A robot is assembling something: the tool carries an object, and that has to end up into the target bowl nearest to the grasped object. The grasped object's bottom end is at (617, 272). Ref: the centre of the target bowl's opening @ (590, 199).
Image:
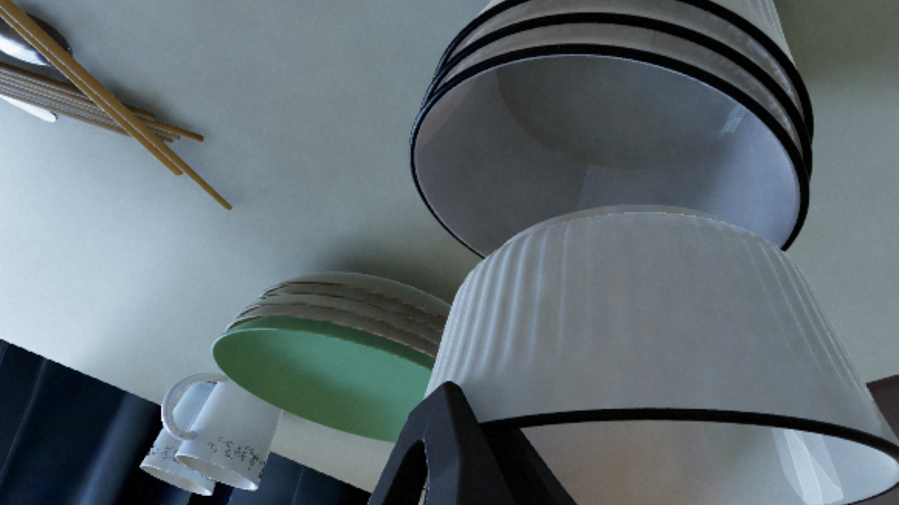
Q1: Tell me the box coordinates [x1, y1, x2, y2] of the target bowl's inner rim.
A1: [417, 57, 794, 298]

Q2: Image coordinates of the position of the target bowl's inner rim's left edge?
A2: (416, 167)

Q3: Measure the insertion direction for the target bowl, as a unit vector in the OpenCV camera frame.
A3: [0.31, -0.82, 0.48]

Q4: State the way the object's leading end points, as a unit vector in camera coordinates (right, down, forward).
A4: [0.06, -0.89, 0.46]

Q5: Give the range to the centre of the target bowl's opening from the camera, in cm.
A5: 22.3 cm

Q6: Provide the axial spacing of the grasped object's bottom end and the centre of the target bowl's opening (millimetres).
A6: 22.0 mm

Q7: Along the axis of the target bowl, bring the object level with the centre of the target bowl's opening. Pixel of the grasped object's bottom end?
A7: (630, 211)

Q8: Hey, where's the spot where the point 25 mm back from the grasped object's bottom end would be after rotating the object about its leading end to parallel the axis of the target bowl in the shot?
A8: (601, 351)

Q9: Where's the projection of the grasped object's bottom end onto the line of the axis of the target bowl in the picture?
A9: (575, 260)

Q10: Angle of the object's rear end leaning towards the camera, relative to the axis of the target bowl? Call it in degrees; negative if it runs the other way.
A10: -5

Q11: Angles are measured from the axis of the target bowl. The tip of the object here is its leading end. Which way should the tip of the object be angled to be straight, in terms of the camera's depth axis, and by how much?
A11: Away from the camera, 5°

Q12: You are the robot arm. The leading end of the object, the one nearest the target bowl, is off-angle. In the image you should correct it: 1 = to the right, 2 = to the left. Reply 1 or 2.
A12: 1

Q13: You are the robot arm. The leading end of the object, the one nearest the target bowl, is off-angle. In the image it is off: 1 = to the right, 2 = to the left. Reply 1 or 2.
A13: 2

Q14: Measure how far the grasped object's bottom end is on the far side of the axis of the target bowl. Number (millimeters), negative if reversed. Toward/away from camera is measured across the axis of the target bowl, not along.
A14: 1.8
